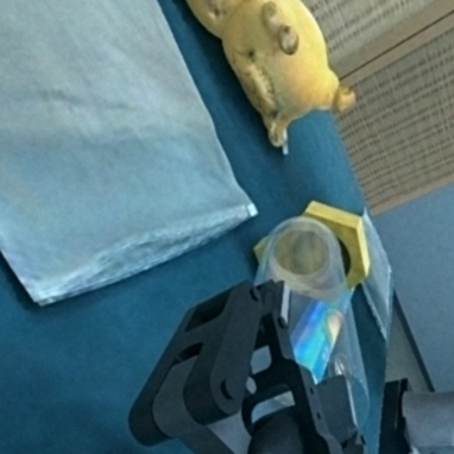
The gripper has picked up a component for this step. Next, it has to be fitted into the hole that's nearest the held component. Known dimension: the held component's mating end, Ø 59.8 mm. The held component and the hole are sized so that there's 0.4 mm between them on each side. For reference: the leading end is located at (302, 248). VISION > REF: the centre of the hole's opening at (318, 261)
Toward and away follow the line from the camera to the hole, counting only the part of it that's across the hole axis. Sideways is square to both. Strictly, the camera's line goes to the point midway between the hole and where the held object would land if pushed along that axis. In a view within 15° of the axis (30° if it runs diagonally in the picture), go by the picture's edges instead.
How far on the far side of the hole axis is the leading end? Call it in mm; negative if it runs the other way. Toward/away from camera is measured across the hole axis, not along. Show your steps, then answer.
Leading end at (302, 248), hole at (318, 261)
Gap along the axis ≈ 6.8 mm
Pushed straight in, it lands at (303, 245)
Its miss has a component of 6.6 px closer to the camera
Scale that way ≈ 0.97 px/mm
Offset = 6.6 / 0.97 = 6.8 mm
Answer: -6.8

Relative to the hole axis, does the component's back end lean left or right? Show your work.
Leading end at (302, 248)
50 mm back along its center line: (301, 272)
If it were straight, that would be at (286, 272)
The difference has a component of 13.1 px right
At about 1.27 px/mm, that's 13.1 / 1.27 = 10.3 mm
Its back end leans asin(10.3 / 50) = 12° that way, so its leading end points left
Answer: right

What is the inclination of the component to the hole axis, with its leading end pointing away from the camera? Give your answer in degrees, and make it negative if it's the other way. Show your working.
Leading end at (302, 248)
50 mm back along its center line: (301, 272)
If it were straight, that would be at (286, 272)
The difference has a component of 6.6 px closer to the camera
At about 1.09 px/mm, that's 6.6 / 1.09 = 6.1 mm
Its back end leans asin(6.1 / 50) = 7° that way, so its leading end points farther from the camera
Answer: 7
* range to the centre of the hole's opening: 32.6 cm
